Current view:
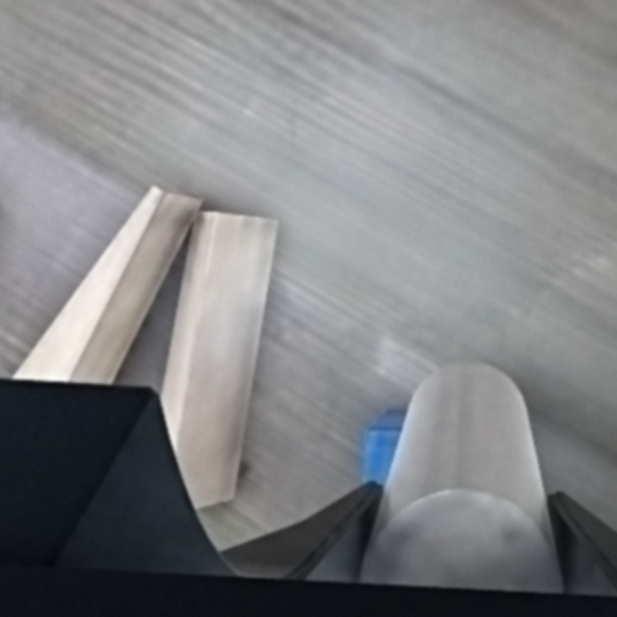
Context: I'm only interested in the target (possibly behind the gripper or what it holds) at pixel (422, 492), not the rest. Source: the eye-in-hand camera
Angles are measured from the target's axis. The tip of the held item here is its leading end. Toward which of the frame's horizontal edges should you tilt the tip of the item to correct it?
Toward the bottom edge
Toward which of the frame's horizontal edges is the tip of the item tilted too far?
Toward the top edge
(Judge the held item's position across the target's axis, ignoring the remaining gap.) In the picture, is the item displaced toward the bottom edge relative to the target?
No
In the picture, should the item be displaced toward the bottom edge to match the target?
Yes
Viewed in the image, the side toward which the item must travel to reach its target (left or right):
Left
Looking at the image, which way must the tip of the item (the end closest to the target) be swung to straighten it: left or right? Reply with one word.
right
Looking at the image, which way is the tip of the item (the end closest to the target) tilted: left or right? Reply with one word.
left
